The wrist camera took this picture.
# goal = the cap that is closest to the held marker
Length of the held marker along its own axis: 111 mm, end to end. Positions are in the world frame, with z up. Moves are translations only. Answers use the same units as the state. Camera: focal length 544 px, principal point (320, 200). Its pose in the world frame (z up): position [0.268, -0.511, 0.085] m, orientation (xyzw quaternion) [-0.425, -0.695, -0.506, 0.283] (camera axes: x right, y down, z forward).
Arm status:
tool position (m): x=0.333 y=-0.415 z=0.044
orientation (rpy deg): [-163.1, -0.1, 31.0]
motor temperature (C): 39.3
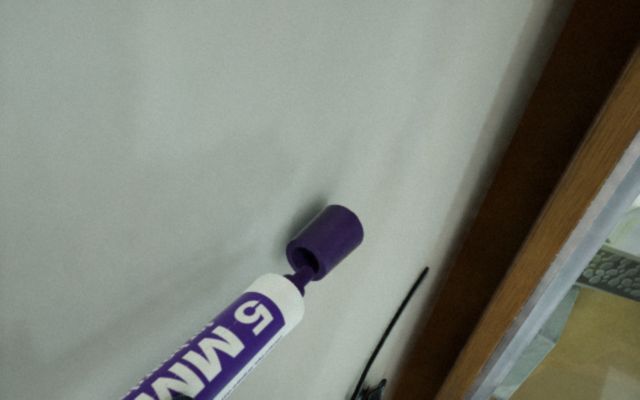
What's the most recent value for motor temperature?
39.3 C
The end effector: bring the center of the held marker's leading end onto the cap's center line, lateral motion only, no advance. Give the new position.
x=0.338 y=-0.411 z=0.038
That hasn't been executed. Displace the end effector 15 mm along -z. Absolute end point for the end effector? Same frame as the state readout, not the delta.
x=0.333 y=-0.415 z=0.029
